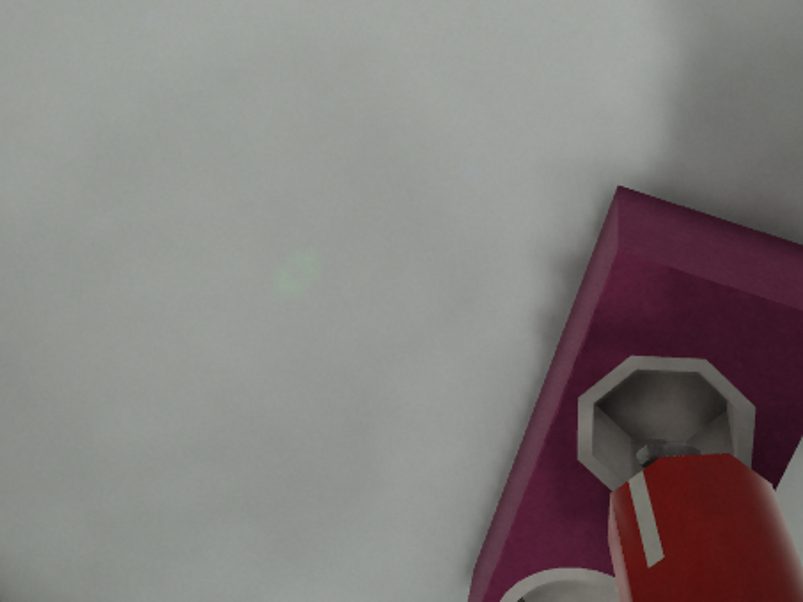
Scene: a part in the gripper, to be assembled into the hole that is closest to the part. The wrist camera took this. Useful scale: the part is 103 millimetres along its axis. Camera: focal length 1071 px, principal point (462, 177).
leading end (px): (673, 457)
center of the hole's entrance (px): (664, 433)
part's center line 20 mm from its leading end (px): (693, 529)
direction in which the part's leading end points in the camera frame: [-0.05, -0.53, 0.85]
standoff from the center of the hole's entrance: 18 mm
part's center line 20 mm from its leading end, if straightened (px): (677, 513)
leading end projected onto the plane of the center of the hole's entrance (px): (669, 414)
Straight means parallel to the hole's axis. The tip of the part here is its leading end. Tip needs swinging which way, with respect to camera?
Away from the camera.
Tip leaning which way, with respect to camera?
Toward the camera.
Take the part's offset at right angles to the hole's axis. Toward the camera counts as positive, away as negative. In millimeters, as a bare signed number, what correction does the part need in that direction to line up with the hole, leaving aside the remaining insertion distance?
-5
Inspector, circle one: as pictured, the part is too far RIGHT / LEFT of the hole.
Right
